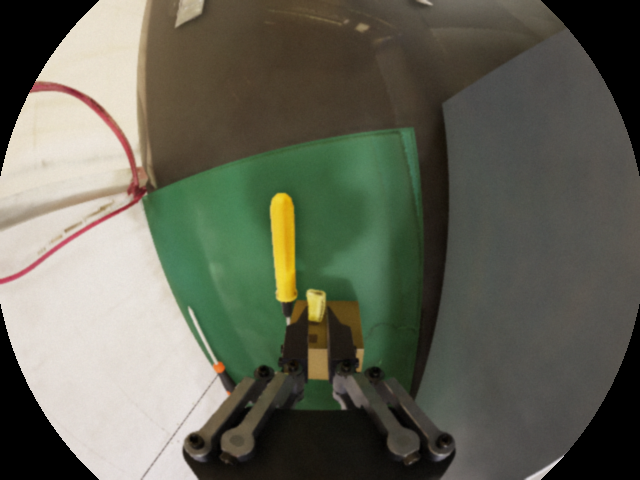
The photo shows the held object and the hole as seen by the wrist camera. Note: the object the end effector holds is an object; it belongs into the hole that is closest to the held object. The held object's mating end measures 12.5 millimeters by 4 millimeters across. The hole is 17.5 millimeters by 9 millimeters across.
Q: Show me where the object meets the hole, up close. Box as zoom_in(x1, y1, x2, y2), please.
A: zoom_in(280, 250, 380, 350)
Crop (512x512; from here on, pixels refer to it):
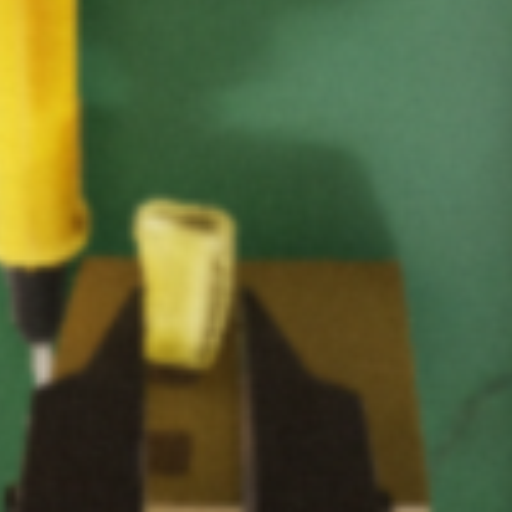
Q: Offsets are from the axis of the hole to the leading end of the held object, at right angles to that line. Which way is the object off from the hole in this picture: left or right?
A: right
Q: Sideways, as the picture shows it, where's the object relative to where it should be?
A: Too far right
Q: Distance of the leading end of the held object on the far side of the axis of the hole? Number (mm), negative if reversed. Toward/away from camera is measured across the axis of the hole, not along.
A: -1
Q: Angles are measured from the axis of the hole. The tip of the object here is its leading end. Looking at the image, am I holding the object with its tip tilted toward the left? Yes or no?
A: Yes
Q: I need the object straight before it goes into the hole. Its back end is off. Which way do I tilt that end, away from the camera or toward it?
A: Away from the camera.
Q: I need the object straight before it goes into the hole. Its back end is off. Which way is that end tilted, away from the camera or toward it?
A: Toward the camera.
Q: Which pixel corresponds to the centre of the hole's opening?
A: (144, 366)
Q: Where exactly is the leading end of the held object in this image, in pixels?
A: (176, 355)
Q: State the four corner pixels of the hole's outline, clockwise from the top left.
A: (92, 346), (203, 349), (199, 387), (83, 383)
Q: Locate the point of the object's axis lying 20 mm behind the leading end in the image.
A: (184, 282)
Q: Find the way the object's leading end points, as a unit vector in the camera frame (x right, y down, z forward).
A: [-0.08, 0.77, 0.63]
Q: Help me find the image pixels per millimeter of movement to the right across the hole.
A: 6.6
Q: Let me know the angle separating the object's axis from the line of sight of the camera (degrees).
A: 31
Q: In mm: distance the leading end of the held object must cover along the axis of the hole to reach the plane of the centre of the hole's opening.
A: 3 mm
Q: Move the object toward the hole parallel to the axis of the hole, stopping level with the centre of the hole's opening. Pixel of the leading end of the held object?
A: (176, 367)
